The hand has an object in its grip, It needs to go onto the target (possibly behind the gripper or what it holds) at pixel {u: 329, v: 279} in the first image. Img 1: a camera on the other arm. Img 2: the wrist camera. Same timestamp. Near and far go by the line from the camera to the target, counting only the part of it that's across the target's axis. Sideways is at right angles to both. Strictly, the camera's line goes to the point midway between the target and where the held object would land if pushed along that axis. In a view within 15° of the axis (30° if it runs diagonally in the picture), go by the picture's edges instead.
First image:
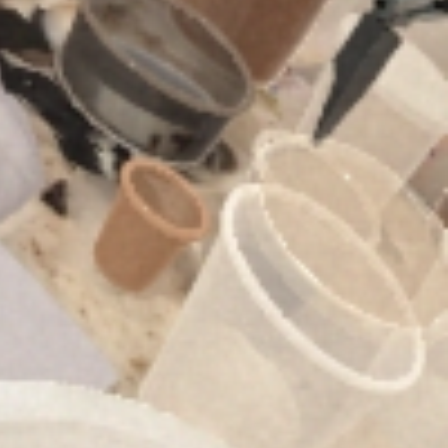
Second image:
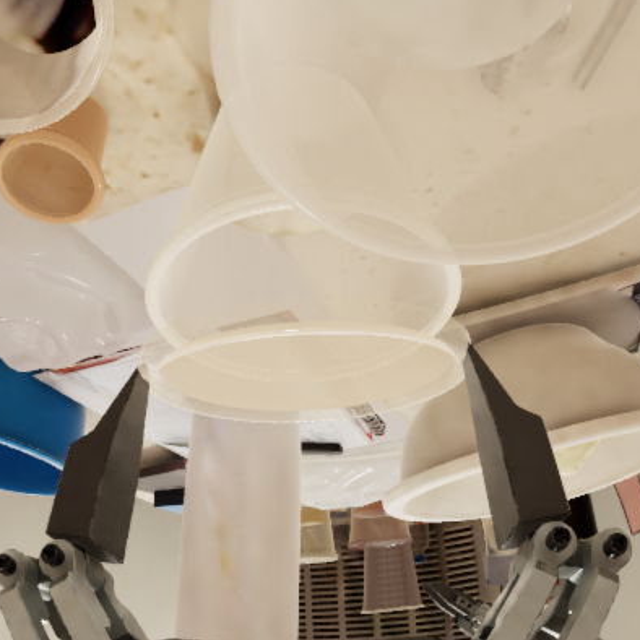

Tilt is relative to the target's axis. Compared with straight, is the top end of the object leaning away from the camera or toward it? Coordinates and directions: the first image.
Toward

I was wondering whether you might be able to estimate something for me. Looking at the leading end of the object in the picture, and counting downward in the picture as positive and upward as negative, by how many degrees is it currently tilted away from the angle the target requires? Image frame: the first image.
+4°

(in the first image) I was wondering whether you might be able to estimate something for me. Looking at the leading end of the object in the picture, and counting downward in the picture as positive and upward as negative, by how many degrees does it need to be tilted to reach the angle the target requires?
-4°

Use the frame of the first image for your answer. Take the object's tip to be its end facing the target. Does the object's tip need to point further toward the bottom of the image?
No
